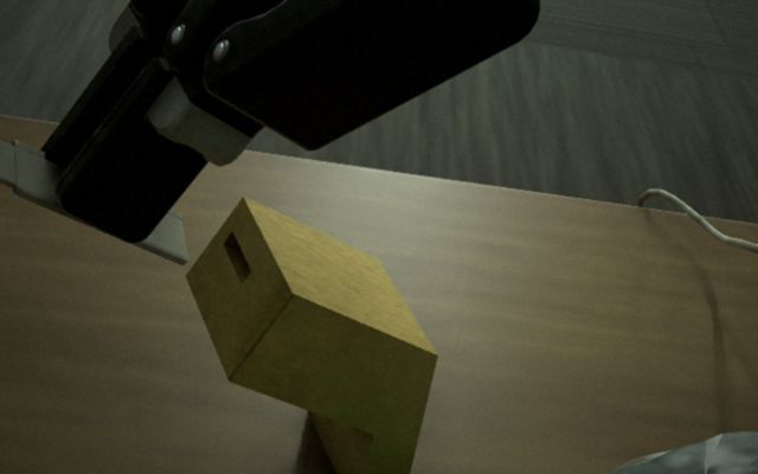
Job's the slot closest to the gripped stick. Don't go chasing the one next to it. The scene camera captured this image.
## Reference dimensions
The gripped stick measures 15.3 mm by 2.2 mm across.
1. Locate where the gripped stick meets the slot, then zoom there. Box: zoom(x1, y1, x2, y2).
zoom(0, 20, 370, 390)
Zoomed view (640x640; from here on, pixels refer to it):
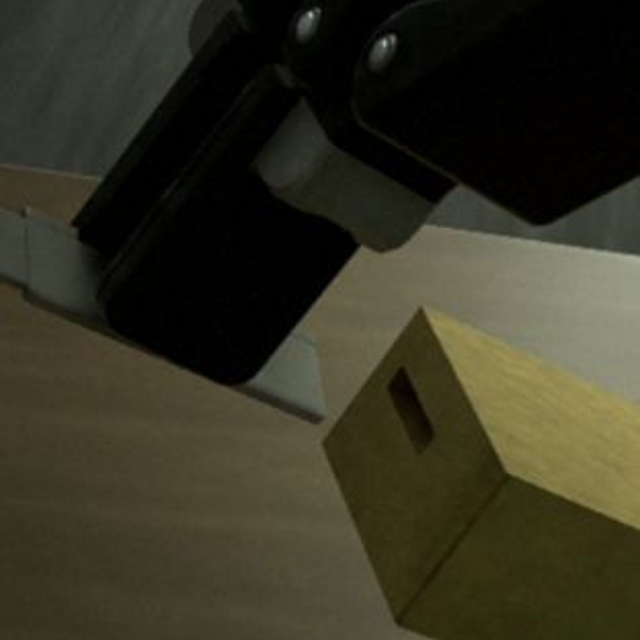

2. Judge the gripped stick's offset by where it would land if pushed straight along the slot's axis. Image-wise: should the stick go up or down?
Up

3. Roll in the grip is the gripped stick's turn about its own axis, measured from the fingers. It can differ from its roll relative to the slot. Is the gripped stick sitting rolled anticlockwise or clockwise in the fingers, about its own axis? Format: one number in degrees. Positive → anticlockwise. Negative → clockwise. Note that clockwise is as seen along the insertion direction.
-14.9

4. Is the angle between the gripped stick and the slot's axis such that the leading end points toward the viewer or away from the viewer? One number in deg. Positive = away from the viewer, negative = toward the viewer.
+1.1

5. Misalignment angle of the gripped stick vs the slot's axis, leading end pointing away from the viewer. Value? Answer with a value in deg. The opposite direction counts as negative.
+1.1

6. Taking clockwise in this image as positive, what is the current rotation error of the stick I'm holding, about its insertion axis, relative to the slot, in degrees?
+13.3°

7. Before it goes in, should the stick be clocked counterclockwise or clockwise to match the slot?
counterclockwise

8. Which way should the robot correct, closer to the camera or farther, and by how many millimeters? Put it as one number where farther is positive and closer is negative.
+4.1 mm

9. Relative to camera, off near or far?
Near
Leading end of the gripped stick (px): [317, 381]
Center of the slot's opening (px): [410, 410]
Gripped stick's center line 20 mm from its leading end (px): [189, 325]
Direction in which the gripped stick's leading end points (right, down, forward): [0.72, 0.35, 0.60]
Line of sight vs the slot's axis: 59.5°
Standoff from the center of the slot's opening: 17.1 mm
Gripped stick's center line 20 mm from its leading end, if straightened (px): [188, 325]
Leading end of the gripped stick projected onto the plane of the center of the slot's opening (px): [420, 425]
